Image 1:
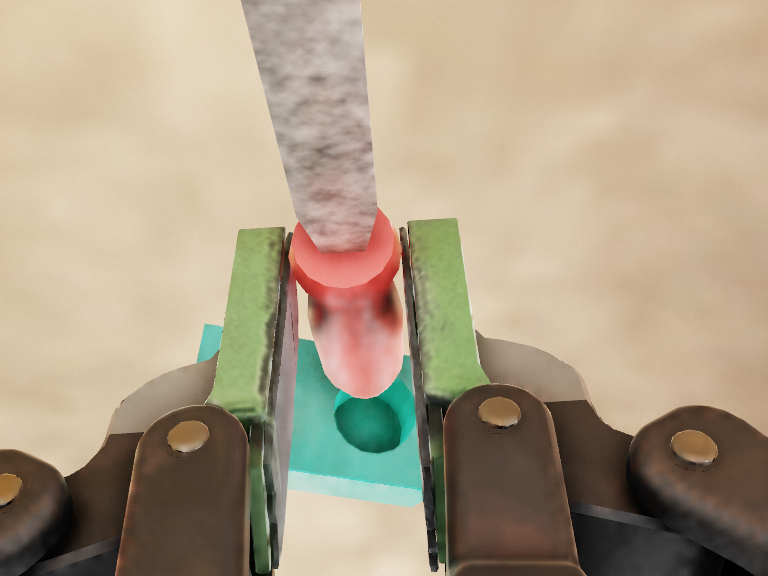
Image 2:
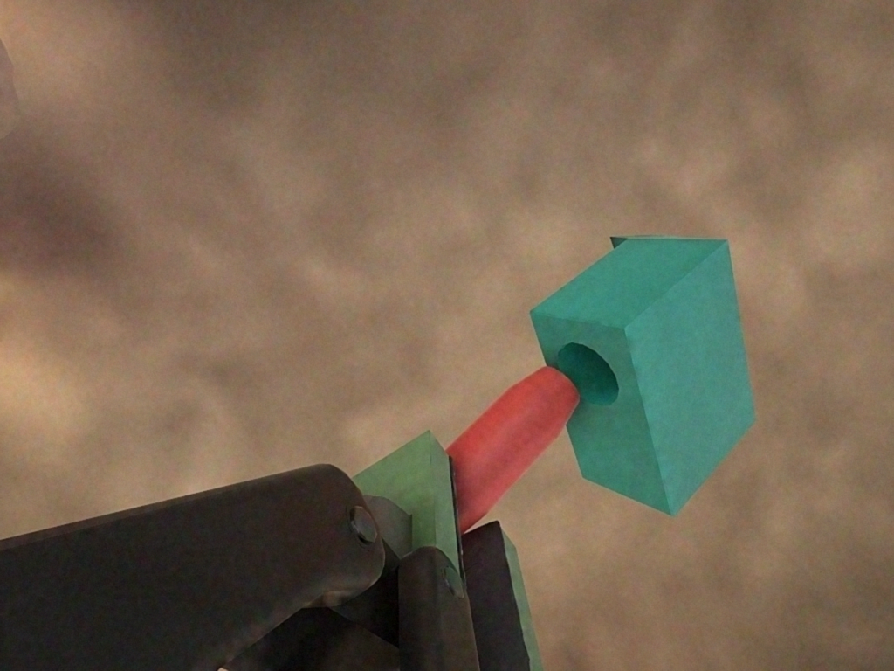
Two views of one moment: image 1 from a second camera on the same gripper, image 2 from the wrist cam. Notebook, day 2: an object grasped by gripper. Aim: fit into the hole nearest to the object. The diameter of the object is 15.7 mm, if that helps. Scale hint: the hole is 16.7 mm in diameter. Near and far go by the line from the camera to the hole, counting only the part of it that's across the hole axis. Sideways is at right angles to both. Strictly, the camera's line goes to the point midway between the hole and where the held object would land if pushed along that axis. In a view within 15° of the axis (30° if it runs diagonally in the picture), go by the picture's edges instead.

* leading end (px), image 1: (364, 370)
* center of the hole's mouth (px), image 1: (375, 411)
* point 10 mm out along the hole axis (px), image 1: (380, 402)
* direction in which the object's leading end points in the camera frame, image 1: [0.03, 0.37, 0.93]
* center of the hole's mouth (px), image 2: (586, 374)
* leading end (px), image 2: (559, 385)
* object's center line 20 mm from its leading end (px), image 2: (503, 443)
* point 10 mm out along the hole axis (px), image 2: (558, 399)
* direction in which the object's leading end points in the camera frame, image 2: [0.70, -0.62, 0.37]
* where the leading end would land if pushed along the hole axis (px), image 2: (565, 380)
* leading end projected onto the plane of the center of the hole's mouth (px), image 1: (363, 372)
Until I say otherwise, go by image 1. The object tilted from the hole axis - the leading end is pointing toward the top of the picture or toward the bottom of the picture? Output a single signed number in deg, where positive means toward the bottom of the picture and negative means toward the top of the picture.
+3
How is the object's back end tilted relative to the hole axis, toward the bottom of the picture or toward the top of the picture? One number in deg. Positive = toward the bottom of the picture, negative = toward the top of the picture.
-3
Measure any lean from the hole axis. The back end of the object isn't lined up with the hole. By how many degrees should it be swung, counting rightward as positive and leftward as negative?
+8°
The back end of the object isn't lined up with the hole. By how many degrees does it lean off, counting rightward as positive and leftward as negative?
-8°
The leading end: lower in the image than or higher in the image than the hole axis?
higher
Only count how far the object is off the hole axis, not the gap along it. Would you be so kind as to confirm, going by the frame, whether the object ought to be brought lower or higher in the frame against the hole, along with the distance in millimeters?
Lower, 8 mm
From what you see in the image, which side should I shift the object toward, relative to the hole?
The right
